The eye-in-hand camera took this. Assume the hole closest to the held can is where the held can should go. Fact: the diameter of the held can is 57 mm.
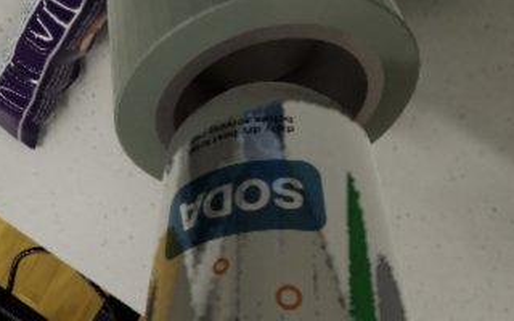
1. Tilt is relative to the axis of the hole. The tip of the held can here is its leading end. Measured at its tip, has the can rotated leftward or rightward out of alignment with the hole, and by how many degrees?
Rightward, 9°
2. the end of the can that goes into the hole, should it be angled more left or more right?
left
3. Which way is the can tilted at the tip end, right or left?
Right
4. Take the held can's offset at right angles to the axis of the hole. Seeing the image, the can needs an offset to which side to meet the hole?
The right
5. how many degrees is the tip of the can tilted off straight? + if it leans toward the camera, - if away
-9°
